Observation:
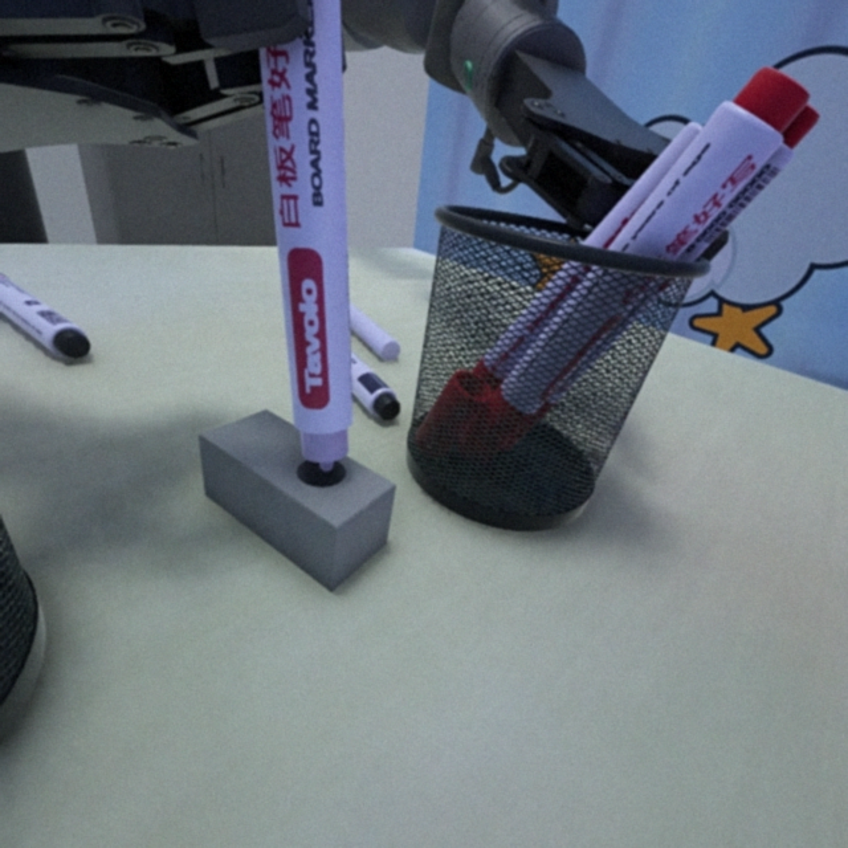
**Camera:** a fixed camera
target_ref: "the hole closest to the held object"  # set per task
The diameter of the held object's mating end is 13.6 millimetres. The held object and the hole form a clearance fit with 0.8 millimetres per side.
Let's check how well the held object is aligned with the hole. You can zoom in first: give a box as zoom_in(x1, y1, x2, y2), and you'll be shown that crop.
zoom_in(210, 340, 410, 540)
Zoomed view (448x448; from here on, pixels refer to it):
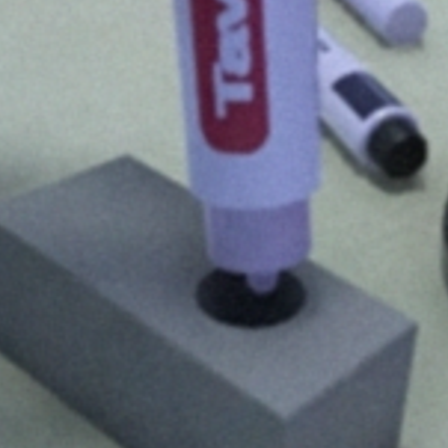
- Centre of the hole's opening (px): (251, 293)
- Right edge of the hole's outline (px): (307, 295)
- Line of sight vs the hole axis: 52.4°
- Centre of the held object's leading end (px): (263, 290)
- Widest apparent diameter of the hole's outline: 111 px
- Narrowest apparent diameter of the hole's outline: 67 px
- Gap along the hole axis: 1.4 mm
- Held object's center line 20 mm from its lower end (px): (255, 157)
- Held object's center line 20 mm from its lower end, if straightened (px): (271, 166)

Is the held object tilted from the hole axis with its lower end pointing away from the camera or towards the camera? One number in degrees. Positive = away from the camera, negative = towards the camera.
-7.2

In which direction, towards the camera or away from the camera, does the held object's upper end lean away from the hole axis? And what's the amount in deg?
7.2° away
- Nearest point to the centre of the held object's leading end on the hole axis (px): (252, 285)
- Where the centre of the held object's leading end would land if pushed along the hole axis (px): (262, 299)
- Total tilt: 9.4°
